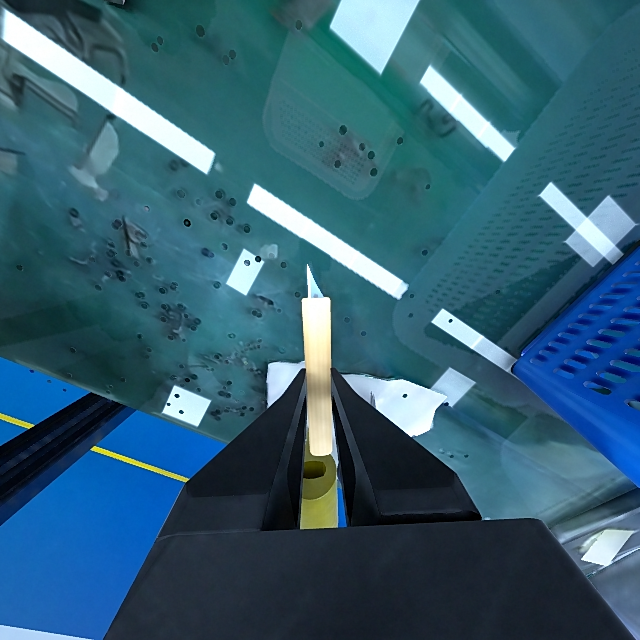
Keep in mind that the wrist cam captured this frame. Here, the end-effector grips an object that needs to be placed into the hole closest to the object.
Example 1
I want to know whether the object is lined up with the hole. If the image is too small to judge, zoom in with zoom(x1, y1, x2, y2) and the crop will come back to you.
zoom(280, 380, 400, 500)
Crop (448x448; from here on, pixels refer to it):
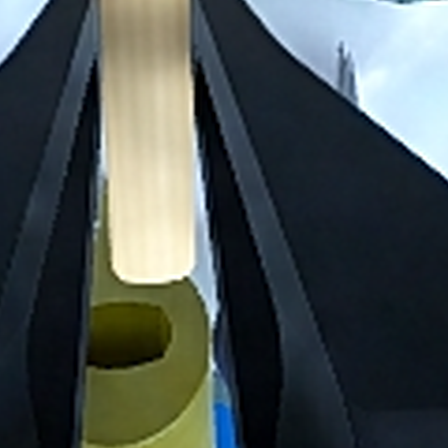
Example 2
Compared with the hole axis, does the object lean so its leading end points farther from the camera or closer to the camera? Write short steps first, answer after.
If it were straight, the object would be seen about 36° from end-on
It's seen about 41° from end-on
Its tail end leans 41 - 36 = 5° farther from the camera, so its leading end points closer to the camera
So: closer
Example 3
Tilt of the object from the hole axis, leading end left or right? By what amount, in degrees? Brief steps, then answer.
Leading end at x=153, y=269
50 mm back along its center line: x=145, y=21
If it were straight, that would be at x=138, y=38
The difference has a component of 8.8 px right
At about 6.29 px/mm, that's 8.8 / 6.29 = 1.4 mm
Its tail end leans asin(1.4 / 50) = 2° that way, so its leading end points left
So: 2° left
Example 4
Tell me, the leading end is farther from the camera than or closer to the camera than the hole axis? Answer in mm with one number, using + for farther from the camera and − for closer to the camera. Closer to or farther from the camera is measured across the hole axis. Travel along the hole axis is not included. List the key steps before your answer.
Leading end at x=153, y=269, hole at x=118, y=333
Gap along the axis ≈ 20.2 mm
Pushed straight in, it lands at x=158, y=347
Its miss has a component of 19.1 px closer to the camera
Scale that way ≈ 5.71 px/mm
Offset = 19.1 / 5.71 = 3.3 mm
So: -3.3
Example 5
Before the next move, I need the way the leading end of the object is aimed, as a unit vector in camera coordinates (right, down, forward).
[0.03, 0.97, 0.23]
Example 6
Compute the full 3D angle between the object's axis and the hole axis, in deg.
5
